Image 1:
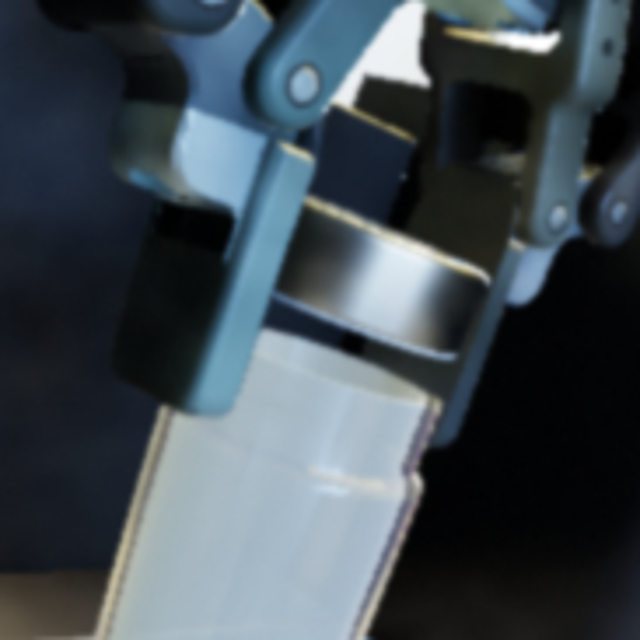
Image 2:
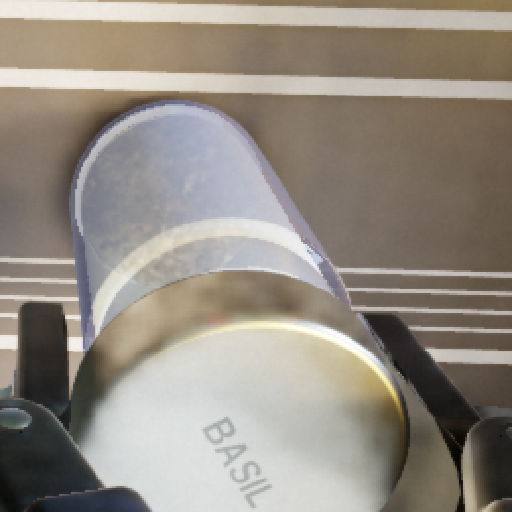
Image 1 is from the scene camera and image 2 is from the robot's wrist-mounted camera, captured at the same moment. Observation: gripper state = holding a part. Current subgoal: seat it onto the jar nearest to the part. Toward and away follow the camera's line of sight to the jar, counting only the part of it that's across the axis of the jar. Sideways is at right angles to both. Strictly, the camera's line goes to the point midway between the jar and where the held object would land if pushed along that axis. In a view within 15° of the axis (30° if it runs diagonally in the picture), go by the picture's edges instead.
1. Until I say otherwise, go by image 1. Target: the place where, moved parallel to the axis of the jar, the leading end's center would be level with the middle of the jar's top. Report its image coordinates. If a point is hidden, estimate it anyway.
[278, 424]
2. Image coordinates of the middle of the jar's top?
[298, 430]
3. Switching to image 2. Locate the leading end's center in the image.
[223, 405]
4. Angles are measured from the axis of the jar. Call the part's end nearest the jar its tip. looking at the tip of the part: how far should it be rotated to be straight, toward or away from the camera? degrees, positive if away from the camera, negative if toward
+4°
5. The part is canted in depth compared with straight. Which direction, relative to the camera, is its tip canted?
Toward the camera
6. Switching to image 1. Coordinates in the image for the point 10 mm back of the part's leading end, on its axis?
[348, 240]
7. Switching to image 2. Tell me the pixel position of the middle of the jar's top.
[218, 349]
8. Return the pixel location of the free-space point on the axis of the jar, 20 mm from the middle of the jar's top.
[239, 412]
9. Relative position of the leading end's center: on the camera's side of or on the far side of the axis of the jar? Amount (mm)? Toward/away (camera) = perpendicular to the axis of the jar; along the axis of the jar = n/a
3 mm to the camera's side
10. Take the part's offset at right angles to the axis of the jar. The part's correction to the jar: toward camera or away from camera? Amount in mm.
Away from camera, 3 mm.
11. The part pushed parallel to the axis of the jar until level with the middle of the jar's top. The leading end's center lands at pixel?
[202, 338]
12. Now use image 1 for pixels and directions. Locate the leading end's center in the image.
[323, 299]
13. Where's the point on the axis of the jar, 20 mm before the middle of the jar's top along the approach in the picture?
[340, 313]
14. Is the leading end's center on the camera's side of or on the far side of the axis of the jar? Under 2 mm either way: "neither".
neither
